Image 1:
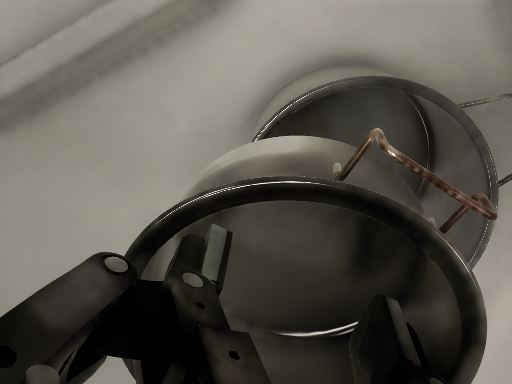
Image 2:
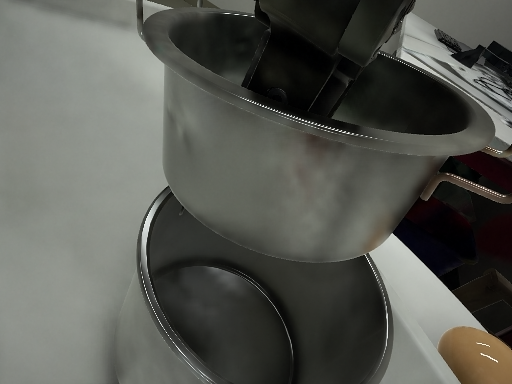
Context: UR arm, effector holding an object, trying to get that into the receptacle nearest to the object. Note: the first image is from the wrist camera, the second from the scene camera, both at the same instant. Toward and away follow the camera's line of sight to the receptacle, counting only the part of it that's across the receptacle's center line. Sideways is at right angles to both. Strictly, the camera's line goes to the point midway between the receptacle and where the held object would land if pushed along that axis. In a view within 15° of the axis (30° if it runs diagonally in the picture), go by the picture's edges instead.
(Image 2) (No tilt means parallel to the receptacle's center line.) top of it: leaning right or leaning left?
left

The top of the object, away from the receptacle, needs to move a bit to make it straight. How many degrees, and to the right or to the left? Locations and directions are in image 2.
12.5° to the right

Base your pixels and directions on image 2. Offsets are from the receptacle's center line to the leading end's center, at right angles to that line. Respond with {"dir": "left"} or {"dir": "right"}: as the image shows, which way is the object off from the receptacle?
{"dir": "left"}

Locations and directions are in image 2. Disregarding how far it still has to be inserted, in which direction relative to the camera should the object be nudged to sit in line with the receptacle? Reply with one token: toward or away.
toward

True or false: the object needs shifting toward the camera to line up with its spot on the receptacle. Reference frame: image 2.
True

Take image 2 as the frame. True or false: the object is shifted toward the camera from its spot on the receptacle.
False
